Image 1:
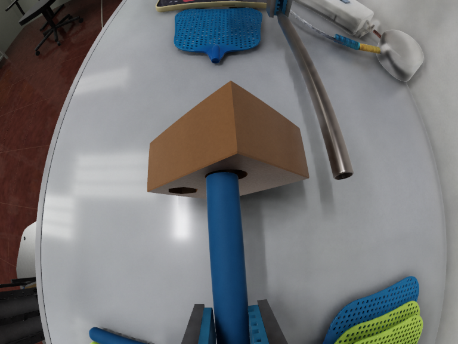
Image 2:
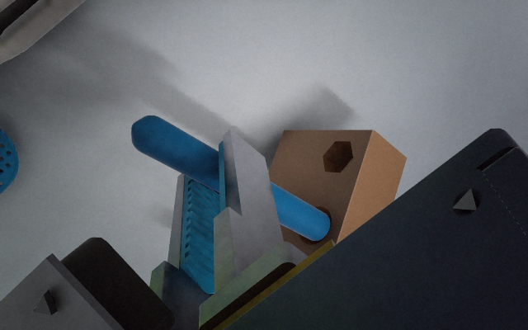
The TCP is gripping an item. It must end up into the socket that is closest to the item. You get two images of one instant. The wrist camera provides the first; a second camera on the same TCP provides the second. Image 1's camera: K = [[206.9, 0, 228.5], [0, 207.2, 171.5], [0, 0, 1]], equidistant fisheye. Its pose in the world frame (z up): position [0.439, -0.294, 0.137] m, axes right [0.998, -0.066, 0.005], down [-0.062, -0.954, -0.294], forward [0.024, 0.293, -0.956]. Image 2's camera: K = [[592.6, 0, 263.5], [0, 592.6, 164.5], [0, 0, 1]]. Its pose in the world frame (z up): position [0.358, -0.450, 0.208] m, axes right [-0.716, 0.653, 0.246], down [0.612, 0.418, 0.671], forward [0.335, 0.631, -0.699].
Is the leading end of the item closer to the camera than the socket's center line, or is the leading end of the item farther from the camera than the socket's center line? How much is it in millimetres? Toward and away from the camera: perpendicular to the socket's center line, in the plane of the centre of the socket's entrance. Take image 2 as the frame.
Closer, 3 mm
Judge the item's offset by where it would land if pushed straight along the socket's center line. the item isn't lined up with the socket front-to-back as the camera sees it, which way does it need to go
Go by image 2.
back, away from the camera
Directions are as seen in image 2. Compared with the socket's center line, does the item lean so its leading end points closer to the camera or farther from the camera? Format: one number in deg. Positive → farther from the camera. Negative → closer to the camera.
2
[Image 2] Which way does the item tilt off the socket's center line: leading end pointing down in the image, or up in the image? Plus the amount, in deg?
Up, 1°
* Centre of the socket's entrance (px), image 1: [226, 175]
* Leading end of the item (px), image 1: [221, 177]
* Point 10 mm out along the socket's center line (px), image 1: [227, 200]
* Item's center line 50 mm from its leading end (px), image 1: [231, 309]
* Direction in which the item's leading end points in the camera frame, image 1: [-0.07, -0.94, 0.33]
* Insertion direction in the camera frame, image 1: [-0.07, -0.95, 0.29]
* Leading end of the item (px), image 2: [318, 226]
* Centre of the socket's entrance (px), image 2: [314, 225]
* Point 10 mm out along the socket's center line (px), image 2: [299, 216]
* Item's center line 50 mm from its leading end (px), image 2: [235, 181]
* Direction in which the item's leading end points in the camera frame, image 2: [0.64, 0.39, 0.66]
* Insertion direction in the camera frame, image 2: [0.65, 0.42, 0.63]
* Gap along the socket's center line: 1 mm
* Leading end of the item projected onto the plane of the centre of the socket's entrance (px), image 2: [319, 227]
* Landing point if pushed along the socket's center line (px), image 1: [221, 174]
